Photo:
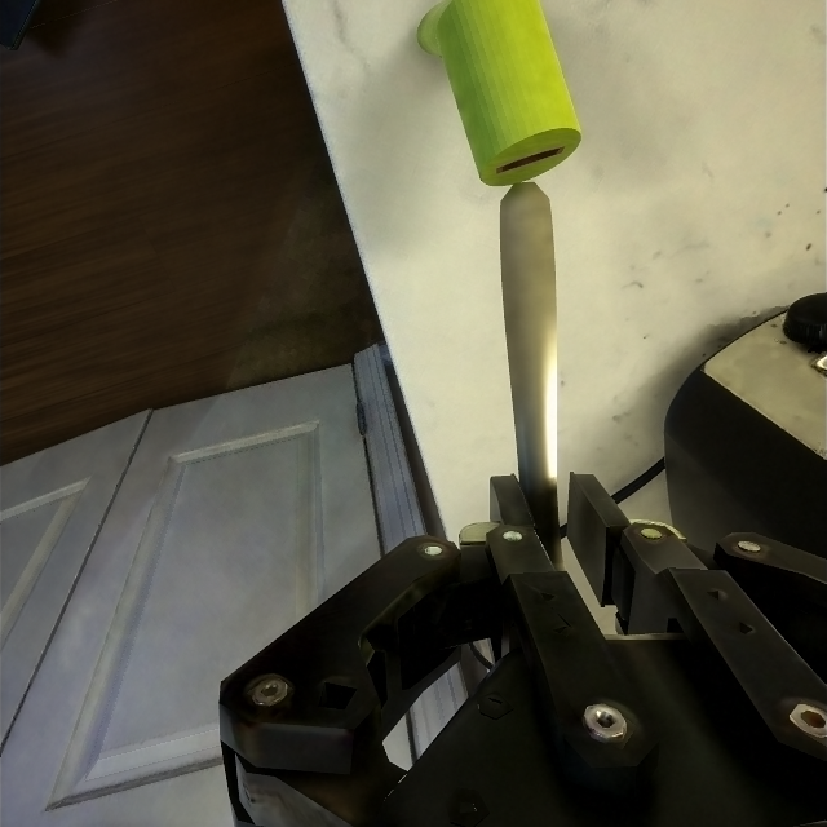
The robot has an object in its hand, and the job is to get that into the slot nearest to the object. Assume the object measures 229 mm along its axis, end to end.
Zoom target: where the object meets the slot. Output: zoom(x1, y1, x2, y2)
zoom(380, 70, 690, 380)
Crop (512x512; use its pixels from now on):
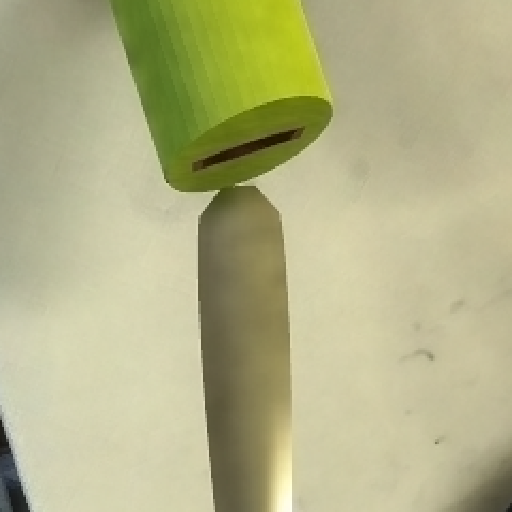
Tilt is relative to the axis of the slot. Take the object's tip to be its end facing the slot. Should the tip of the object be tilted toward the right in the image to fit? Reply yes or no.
no
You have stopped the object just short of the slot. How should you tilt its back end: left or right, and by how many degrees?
Right, 13°
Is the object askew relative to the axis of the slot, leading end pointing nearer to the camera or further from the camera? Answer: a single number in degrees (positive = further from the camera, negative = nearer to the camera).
9
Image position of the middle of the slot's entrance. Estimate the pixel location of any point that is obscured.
(248, 148)
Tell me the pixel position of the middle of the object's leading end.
(238, 187)
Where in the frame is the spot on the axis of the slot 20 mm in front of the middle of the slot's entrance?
(278, 243)
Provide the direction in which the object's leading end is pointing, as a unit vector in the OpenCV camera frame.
[-0.03, -1.00, 0.10]
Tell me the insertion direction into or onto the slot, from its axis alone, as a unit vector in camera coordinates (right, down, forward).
[-0.29, -0.96, 0.03]
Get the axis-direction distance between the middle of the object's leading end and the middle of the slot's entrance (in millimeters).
7 mm
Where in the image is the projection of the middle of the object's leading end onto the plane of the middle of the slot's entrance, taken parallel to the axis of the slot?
(227, 156)
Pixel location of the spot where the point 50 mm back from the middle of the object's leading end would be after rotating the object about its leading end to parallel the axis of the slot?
(314, 427)
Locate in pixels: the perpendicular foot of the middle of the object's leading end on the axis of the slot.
(258, 179)
